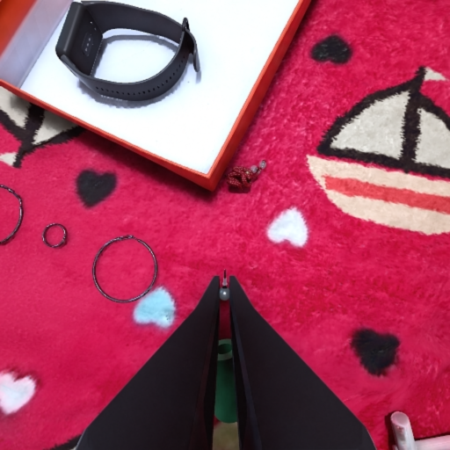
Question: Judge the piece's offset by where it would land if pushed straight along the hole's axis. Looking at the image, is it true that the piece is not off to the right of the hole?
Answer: No
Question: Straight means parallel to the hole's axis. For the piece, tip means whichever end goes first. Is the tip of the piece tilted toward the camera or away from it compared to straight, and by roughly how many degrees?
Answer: Away from the camera, 14°
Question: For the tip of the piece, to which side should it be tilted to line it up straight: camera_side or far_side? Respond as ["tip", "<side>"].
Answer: ["tip", "camera_side"]
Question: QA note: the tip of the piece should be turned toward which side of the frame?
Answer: Right
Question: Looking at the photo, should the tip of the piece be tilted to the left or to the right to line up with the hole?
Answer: To the right.
